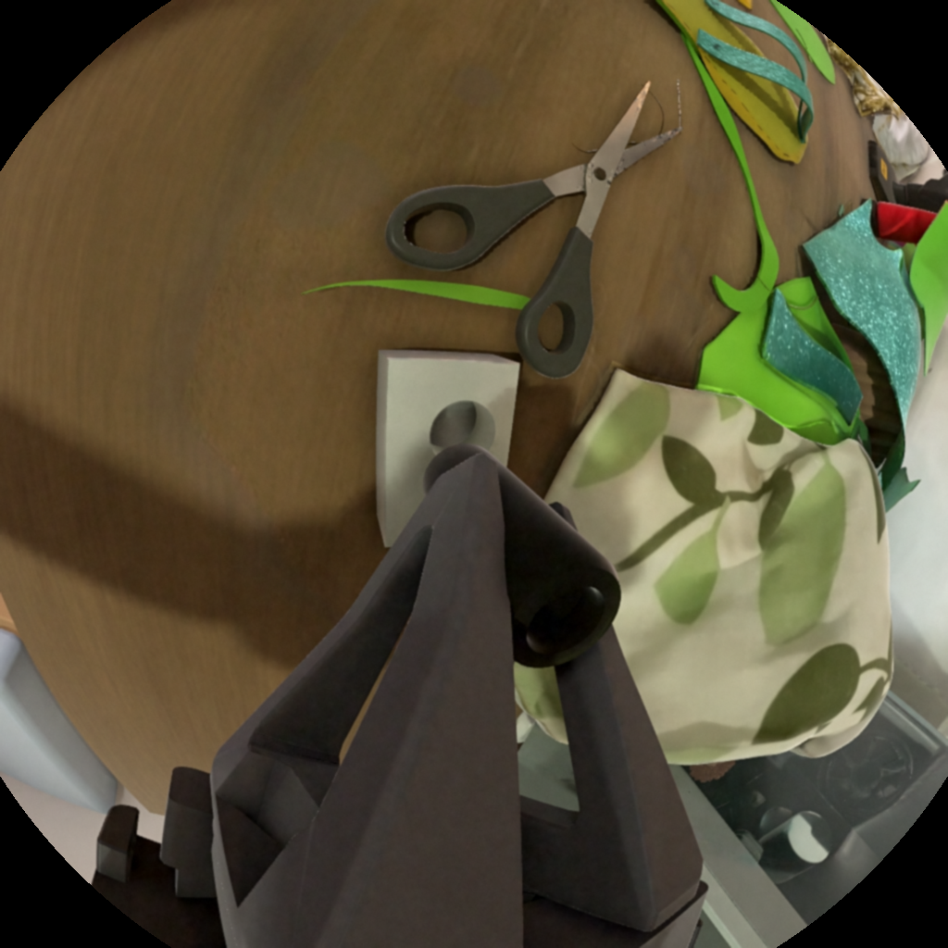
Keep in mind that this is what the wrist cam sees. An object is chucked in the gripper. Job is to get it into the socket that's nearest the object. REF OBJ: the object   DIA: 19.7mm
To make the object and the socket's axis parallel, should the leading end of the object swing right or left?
left

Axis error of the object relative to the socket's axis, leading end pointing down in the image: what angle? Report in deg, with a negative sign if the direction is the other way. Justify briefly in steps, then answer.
Leading end at (460,479)
50 mm back along its center line: (553,603)
If it were straight, that would be at (561,616)
The difference has a component of 15.5 px up in the image
At about 4.84 px/mm, that's 15.5 / 4.84 = 3.2 mm
Its rear end leans asin(3.2 / 50) = 4° that way, so its leading end points down in the image
So: 4

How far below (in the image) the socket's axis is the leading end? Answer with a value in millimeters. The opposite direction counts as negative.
3.0
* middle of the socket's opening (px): (463,434)
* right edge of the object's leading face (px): (496,474)
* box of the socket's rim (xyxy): [429, 400, 495, 466]
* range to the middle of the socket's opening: 12.0 cm
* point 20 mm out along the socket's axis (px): (486,457)

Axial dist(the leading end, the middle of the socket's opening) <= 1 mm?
no
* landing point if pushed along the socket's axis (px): (436,446)
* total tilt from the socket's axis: 4°
